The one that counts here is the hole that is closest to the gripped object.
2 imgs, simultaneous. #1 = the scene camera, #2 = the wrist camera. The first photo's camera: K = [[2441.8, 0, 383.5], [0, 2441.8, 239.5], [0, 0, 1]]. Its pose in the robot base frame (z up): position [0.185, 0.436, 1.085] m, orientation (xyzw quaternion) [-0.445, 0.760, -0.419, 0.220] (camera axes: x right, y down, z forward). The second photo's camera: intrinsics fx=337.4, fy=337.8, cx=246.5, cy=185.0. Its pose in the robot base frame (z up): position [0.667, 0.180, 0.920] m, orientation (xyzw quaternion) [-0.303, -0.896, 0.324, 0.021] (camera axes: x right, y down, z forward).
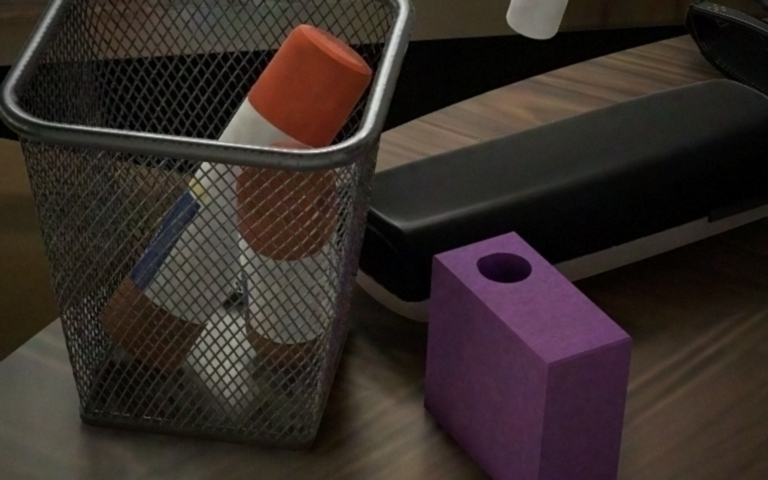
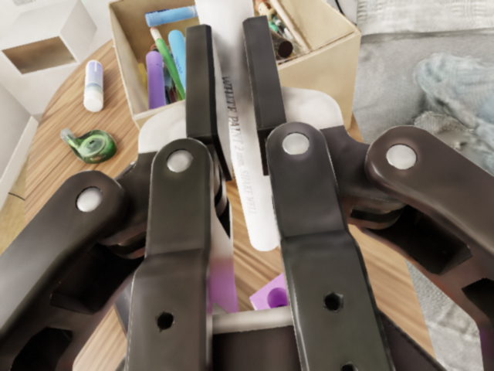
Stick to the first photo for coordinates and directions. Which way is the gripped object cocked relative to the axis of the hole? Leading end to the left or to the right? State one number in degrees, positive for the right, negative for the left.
-13
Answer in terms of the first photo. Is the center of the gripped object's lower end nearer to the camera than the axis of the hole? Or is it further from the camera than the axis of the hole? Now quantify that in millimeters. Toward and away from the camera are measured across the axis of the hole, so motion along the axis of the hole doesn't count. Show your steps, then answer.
The first photo: leading end at [530, 26], hole at [503, 267]
The second photo: leading end at [265, 240], hole at [278, 299]
Let g be the gap along the axis, d the offset away from the first photo's camera, and s the offset to the right in the first photo
s ≈ 2.0 mm
In the first photo it looks 62.4 mm out along the axis: 0.83 g + 0.56 d = 62.4
In the second photo it looks 1.0 mm across the axis (right is positive): -0.98 d + 0.22 s = 1.0
Solving: g = 75.6 mm, d = -0.6 mm
Final answer: nearer, 0.6 mm
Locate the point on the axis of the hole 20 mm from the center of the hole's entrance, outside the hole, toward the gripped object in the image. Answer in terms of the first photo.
[508, 206]
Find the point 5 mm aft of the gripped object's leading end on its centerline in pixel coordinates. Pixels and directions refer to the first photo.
[536, 10]
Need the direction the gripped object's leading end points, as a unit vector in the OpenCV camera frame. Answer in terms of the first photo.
[-0.25, 0.79, 0.55]
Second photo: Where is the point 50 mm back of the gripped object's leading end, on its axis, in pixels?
[249, 148]
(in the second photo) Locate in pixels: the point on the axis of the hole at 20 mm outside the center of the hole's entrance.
[275, 288]
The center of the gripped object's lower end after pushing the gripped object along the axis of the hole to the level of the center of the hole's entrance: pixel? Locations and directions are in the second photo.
[279, 296]
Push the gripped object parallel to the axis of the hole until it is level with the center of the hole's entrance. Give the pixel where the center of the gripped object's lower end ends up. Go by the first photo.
[511, 269]
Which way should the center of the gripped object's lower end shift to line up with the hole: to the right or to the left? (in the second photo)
left
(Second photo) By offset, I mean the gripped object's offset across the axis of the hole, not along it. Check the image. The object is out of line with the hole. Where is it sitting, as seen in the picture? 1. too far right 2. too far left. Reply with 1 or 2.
1
